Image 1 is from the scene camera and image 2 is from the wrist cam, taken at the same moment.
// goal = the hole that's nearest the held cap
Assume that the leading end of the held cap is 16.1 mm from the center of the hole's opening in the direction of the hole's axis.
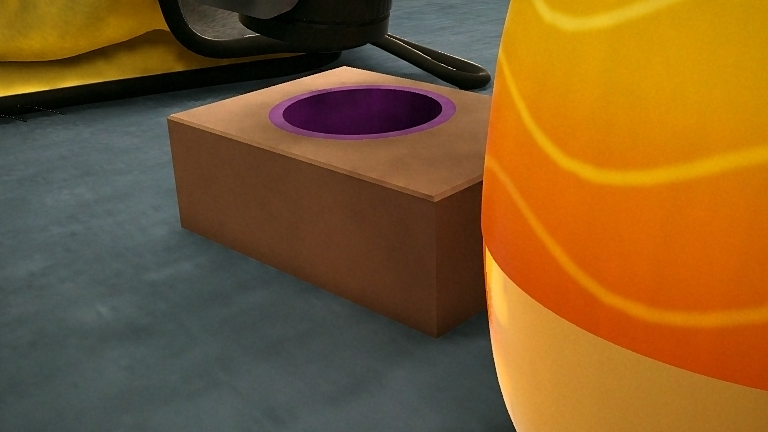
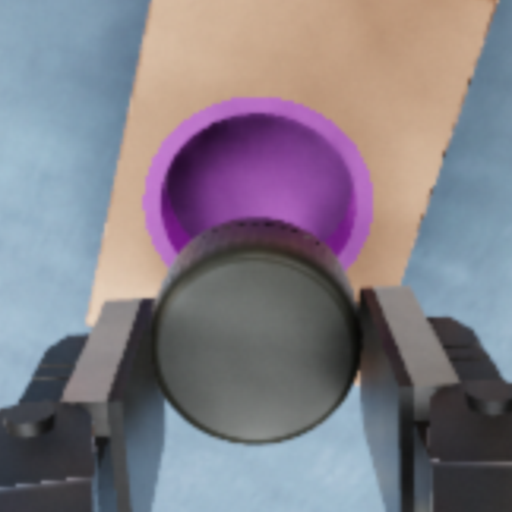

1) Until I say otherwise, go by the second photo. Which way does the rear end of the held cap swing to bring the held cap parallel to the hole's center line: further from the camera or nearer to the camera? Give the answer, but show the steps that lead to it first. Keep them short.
Leading end at [256, 310]
10 mm back along its center line: [255, 333]
If it were straight, that would be at [254, 344]
The difference has a component of 10.6 px nearer to the camera
At about 6.21 px/mm, that's 10.6 / 6.21 = 1.7 mm
Its rear end leans asin(1.7 / 10) = 10° that way, so its leading end points further from the camera
Final answer: Further
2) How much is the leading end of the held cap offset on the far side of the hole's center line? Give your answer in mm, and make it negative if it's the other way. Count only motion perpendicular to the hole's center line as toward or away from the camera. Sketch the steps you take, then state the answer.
The second photo: leading end at [256, 310], hole at [258, 207]
The first photo: leading end at [313, 23], hole at [362, 109]
Let g be the gap along the axis, d the offset away from the second photo's camera, and s the offset to the right in the second photo
s ≈ 0.5 mm
In the second photo it looks 15.5 mm out along the axis: 0.38 g + 0.92 d = 15.5
In the first photo it looks 16.9 mm out along the axis: 0.96 g + 0.16 d - 0.24 s = 16.9
Solving: g = 16.0 mm, d = 10.2 mm
Final answer: 10.2
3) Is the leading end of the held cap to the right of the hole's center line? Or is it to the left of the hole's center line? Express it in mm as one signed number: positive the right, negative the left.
0.5
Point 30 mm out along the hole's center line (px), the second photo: [253, 293]
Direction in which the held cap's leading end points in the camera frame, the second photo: [0.02, -0.25, 0.97]
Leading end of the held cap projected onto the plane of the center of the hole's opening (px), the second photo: [258, 264]
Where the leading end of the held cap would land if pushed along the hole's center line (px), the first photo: [318, 104]
